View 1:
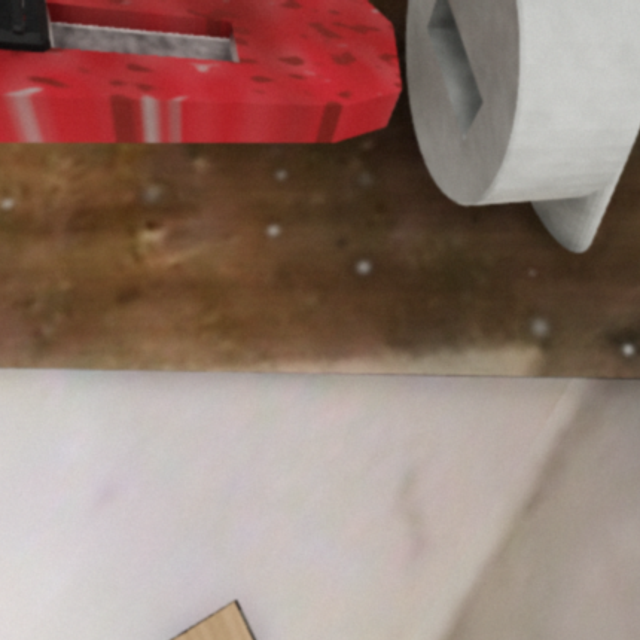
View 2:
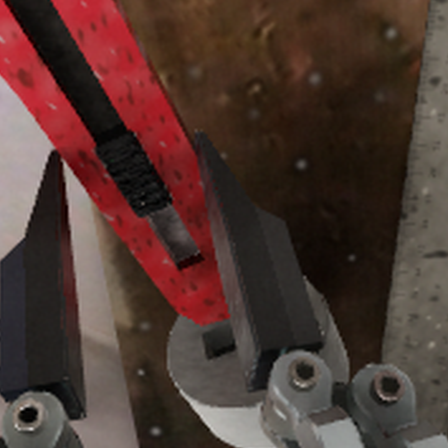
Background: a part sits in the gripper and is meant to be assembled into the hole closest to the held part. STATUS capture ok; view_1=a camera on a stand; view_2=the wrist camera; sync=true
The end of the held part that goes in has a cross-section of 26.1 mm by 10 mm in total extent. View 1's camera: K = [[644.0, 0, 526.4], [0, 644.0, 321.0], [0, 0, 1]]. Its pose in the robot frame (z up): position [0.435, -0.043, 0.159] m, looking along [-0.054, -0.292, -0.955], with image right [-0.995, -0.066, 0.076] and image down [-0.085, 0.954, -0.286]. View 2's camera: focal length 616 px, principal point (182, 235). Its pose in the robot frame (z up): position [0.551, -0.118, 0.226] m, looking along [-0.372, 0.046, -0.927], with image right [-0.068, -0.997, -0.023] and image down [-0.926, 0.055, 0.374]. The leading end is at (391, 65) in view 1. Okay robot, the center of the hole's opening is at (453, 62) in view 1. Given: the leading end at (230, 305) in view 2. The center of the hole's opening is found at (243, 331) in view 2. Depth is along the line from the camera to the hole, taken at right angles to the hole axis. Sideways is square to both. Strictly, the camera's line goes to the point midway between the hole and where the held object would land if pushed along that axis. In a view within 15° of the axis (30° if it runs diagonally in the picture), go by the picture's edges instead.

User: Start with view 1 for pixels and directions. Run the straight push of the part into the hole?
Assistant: Not yet. Tilt the part's rear end 2.8° down in the image, pivoting on its leading end. Shift the part 0.8 mm up in the image and 1.7 mm toward the camera. Then guide it straight in.
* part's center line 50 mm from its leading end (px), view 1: (69, 37)
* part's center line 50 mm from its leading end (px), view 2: (166, 196)
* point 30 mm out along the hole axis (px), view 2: (207, 273)
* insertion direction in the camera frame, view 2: [0.41, 0.67, 0.62]
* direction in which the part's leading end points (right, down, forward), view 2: [0.39, 0.64, 0.67]
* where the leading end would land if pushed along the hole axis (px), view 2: (243, 327)
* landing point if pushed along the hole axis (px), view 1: (449, 66)
